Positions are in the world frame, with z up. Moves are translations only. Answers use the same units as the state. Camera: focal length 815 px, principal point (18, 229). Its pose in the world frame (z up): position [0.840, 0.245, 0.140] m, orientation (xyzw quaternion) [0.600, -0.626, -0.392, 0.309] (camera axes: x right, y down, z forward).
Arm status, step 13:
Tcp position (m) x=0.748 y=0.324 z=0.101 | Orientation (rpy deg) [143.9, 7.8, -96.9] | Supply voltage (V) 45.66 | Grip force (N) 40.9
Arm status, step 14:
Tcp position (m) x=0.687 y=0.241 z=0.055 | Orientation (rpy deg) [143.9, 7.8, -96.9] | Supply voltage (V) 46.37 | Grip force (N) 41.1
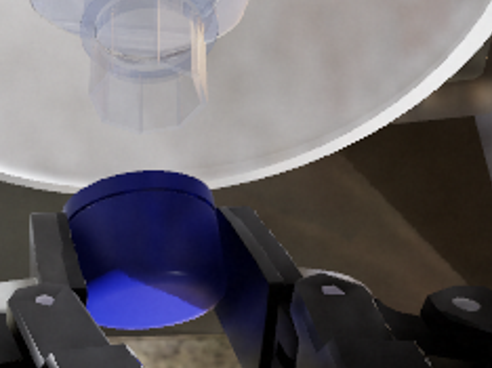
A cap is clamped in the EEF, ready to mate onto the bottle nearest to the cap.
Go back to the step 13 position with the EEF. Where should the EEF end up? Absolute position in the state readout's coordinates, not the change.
x=0.748 y=0.324 z=0.101
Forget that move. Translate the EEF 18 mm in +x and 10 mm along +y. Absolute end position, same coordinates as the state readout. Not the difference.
x=0.705 y=0.251 z=0.055
